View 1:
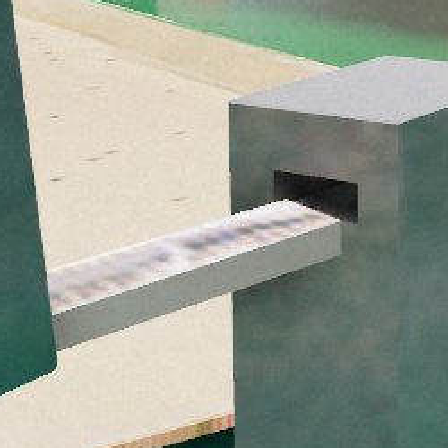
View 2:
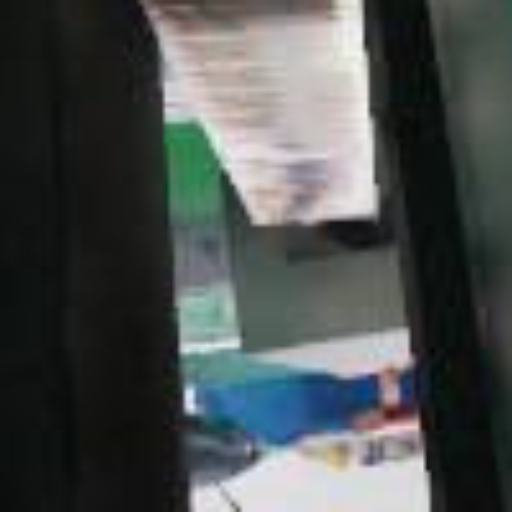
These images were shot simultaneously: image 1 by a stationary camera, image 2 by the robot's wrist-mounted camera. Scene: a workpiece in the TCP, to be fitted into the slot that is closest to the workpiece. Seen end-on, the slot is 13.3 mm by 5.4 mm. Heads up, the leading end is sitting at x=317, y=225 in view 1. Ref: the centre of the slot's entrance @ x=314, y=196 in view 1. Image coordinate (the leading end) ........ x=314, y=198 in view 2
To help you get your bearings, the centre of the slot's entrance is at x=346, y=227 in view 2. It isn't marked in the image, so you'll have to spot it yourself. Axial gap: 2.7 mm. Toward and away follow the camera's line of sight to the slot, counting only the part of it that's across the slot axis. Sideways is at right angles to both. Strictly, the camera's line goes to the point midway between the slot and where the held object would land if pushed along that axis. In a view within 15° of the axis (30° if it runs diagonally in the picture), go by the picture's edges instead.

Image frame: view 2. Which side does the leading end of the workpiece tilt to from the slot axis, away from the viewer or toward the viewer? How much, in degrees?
away, 8°

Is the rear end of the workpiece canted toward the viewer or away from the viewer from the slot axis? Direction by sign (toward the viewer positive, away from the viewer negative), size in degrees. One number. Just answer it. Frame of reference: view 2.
8

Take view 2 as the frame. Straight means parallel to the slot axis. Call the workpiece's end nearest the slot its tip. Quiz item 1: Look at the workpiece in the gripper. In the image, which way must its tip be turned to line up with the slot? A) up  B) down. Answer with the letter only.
A

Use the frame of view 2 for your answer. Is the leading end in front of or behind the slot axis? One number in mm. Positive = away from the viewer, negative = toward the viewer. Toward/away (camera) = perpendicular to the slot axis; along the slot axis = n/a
3.6

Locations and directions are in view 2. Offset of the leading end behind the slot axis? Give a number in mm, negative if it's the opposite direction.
3.6
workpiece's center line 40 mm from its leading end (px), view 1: x=69, y=302
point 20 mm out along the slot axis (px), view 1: x=224, y=230
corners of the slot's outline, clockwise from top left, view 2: x=280, y=212, x=406, y=188, x=414, y=241, x=286, y=264
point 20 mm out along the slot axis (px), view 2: x=289, y=194
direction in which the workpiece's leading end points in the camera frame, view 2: [0.05, 0.36, 0.93]
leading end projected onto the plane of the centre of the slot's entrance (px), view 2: x=321, y=202
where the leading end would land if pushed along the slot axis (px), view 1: x=329, y=220
